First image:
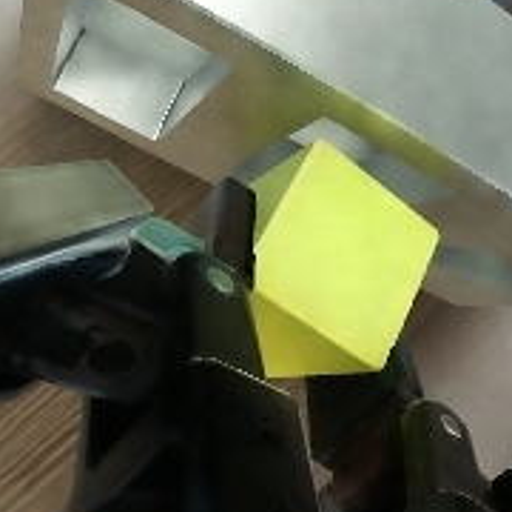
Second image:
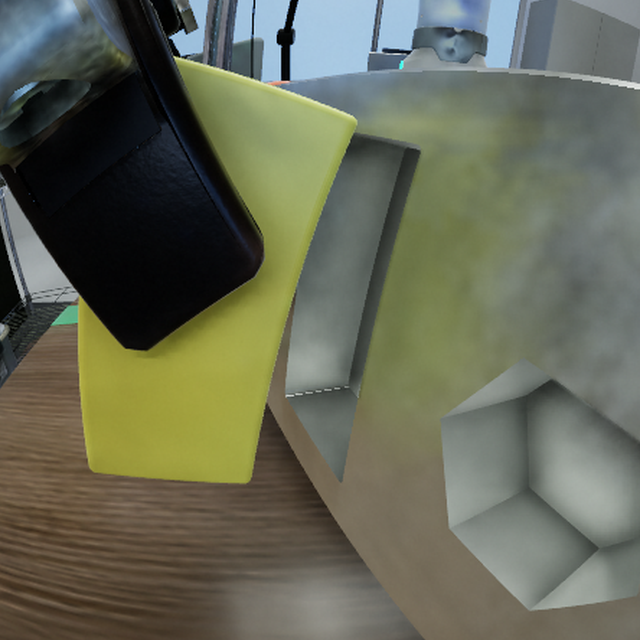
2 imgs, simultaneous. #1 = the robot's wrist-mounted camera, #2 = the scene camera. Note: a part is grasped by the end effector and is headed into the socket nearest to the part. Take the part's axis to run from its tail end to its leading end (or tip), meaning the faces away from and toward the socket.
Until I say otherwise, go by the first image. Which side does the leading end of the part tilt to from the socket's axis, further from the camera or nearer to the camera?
Further

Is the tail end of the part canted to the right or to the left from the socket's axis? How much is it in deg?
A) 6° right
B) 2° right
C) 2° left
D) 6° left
D

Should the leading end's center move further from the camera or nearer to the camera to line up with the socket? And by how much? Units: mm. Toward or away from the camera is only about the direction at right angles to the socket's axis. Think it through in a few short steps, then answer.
The first image: leading end at (304, 222), socket at (322, 182)
The second image: leading end at (272, 293), socket at (328, 305)
Let g be the gap along the axis, d the offset away from the first image's camera, and s the offset to the right in the first image
s ≈ -0.5 mm
In the first image it looks 9.1 mm out along the axis: 0.95 g + 0.32 d = 9.1
In the second image it looks -2.4 mm across the axis (down is positive): 1.0 d + 0.08 s = -2.4
Solving: g = 10.4 mm, d = -2.4 mm
So: Further, 2.4 mm

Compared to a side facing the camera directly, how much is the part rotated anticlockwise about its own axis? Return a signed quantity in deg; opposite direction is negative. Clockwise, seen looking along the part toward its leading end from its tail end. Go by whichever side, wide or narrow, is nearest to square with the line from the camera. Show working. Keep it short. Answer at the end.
Across its leading end, its midline runs from (249, 181) to (356, 260)
Square to the camera, that would run from (243, 189) to (365, 255)
So it's rolled about 18° clockwise
So: -18
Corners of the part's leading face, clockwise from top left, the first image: (200, 214), (320, 133), (443, 232), (294, 281)
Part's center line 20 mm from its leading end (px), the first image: (262, 301)
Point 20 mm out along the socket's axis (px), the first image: (289, 266)
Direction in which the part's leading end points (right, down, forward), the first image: [0.40, -0.79, 0.47]
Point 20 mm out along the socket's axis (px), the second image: (218, 310)
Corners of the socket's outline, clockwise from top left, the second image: (331, 128), (422, 145), (342, 485), (284, 394)
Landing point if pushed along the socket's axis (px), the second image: (327, 292)
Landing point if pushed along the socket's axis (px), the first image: (321, 178)
